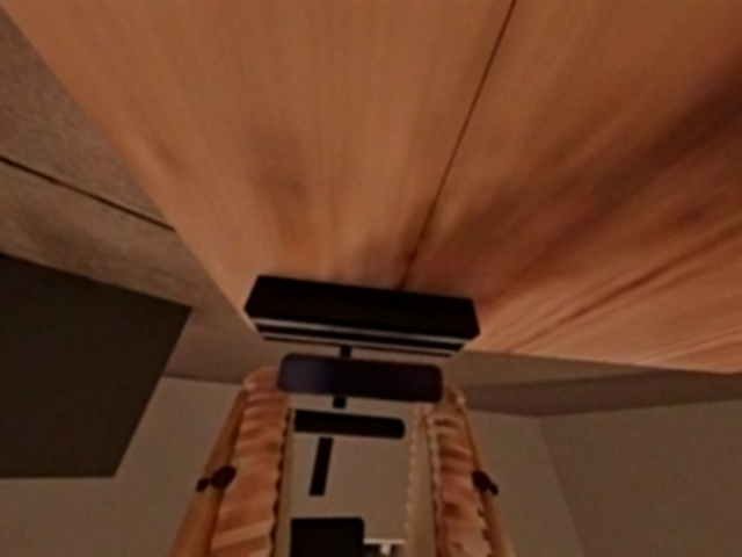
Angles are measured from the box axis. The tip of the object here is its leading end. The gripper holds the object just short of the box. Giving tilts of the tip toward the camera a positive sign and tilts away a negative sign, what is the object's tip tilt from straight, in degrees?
+15°

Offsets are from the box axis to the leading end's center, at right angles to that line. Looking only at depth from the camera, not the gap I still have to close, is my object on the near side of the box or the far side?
It's on the near side.

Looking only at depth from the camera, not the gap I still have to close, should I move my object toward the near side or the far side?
Toward the far side.
